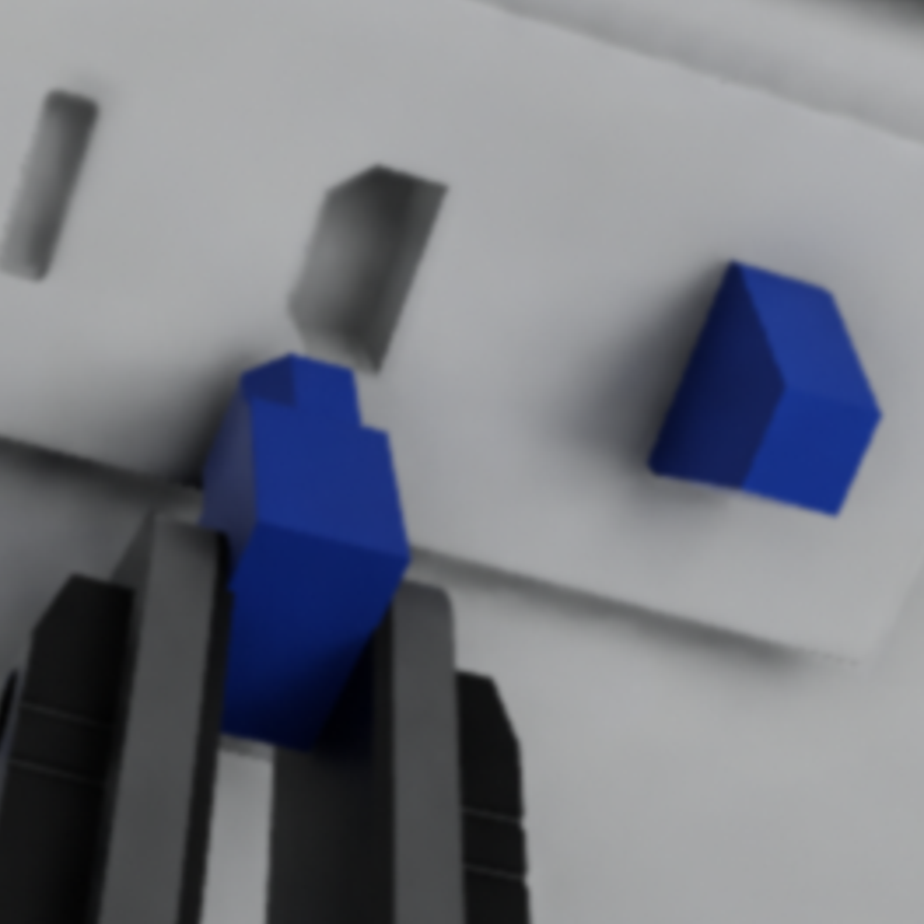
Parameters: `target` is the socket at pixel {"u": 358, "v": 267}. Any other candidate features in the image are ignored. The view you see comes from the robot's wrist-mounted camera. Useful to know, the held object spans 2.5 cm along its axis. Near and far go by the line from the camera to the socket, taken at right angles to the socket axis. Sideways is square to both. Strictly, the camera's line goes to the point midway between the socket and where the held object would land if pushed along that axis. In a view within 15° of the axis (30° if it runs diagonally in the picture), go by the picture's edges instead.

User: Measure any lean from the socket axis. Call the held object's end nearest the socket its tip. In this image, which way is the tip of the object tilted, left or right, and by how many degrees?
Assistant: Right, 8 degrees
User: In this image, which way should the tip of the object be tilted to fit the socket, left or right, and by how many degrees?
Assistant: Left, 8 degrees
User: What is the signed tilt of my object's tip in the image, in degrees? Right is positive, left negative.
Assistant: 8°
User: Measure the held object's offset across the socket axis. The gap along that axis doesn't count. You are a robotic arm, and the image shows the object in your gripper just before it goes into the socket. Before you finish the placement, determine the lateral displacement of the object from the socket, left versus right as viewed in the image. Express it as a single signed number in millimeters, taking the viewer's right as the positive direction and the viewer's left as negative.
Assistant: -12.8 mm
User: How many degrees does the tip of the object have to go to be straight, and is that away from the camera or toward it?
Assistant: 11°, away from the camera
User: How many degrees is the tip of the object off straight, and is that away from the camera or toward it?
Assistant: 11°, toward the camera
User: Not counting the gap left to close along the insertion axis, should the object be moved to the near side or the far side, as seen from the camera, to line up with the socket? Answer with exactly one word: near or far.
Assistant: near
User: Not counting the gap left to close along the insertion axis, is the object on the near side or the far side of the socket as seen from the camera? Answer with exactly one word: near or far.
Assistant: far
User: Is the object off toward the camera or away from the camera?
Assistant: away from the camera
